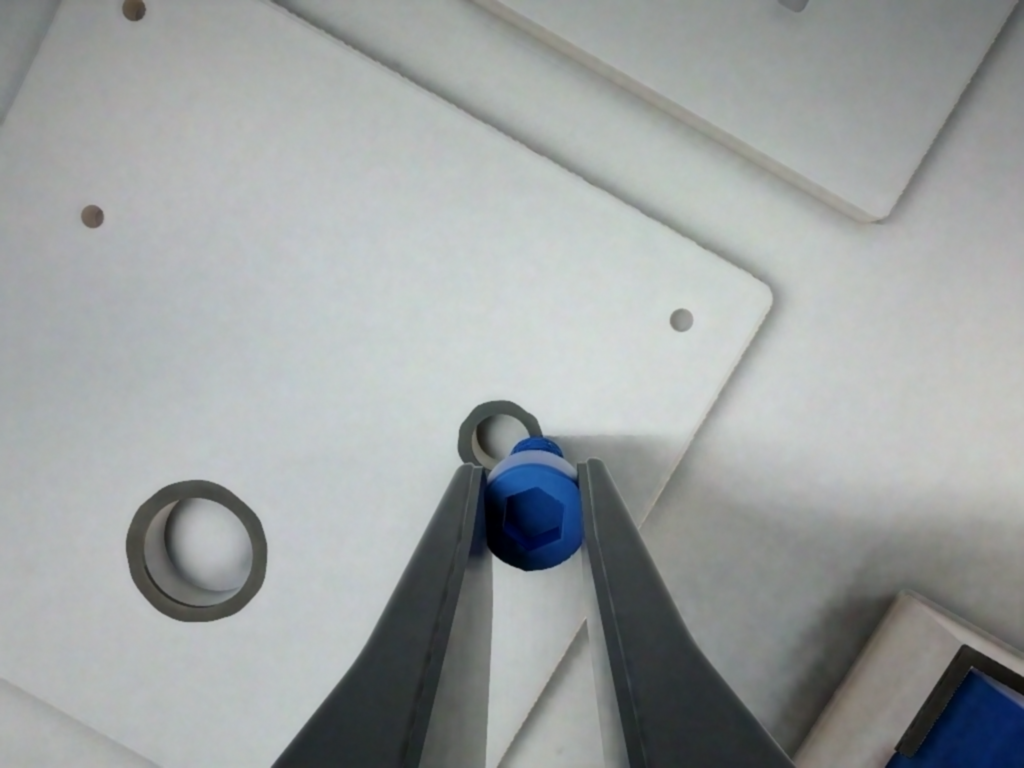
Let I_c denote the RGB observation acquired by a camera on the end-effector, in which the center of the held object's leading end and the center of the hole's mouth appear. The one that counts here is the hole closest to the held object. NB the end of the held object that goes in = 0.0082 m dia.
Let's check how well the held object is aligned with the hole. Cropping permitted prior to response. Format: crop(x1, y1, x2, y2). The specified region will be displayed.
crop(400, 340, 660, 600)
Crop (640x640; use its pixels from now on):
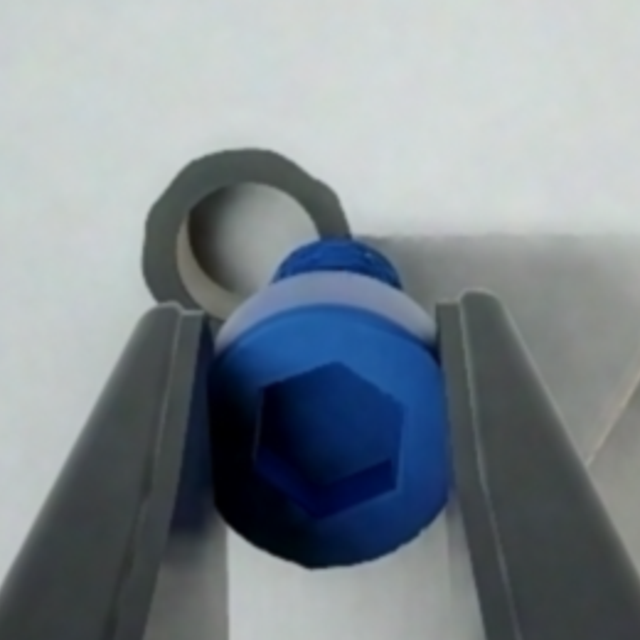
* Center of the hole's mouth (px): [248, 255]
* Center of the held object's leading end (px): [335, 303]
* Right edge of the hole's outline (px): [321, 256]
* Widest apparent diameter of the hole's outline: 148 px
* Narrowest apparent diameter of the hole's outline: 143 px
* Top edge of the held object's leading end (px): [335, 234]
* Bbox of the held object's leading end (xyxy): [266, 235, 405, 371]
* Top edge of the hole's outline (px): [247, 182]
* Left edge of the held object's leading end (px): [265, 303]
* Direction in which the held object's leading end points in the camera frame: [0.04, -0.14, 0.99]
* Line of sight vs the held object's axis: 13.0 degrees
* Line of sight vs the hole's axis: 10.1 degrees
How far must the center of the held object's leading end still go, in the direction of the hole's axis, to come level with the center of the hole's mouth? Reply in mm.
Hard to tell from nearly end-on: probably 0 to 8 mm. A look from the side would settle it.
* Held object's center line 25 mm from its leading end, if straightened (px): [328, 401]
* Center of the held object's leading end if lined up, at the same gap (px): [246, 258]
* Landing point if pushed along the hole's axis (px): [335, 299]
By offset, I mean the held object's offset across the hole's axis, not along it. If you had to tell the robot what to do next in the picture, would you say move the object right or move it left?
I'd say move it left.
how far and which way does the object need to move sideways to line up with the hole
5.3 mm left
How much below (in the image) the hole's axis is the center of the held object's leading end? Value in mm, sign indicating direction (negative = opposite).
+2.7
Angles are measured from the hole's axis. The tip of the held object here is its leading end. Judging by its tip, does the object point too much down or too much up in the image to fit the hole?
up
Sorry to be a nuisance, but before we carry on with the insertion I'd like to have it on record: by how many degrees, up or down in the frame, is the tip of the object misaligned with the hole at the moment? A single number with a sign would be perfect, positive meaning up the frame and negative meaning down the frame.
+2.1°
